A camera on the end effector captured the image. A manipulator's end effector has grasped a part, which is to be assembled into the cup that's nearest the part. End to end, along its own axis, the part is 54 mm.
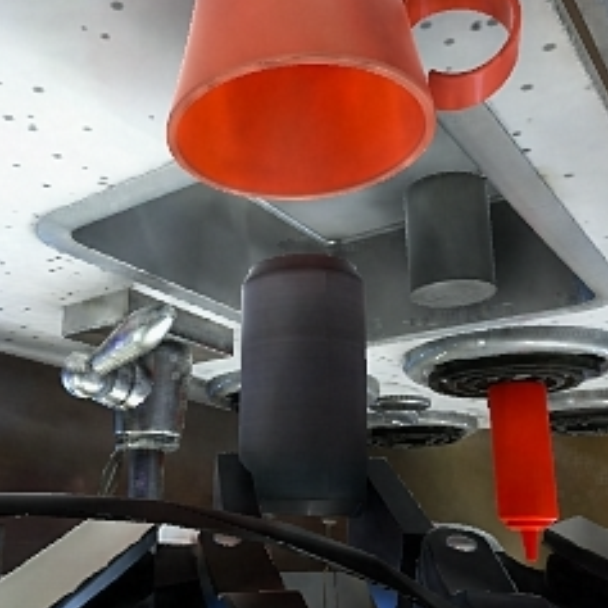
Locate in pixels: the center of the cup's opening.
(297, 141)

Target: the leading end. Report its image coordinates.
(302, 270)

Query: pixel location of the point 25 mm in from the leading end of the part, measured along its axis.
(302, 379)

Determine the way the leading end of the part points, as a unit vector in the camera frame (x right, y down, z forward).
[0.03, -0.98, 0.20]

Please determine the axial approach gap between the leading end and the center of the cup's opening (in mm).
26.0

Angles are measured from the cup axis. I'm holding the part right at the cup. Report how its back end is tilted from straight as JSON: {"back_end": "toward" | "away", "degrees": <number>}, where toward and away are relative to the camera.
{"back_end": "away", "degrees": 3}

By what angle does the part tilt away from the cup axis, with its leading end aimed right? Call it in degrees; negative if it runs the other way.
1

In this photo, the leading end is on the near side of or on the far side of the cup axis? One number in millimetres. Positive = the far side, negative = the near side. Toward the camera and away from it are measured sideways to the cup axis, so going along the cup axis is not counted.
11.4

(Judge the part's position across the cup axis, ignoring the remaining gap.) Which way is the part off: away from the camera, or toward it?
away
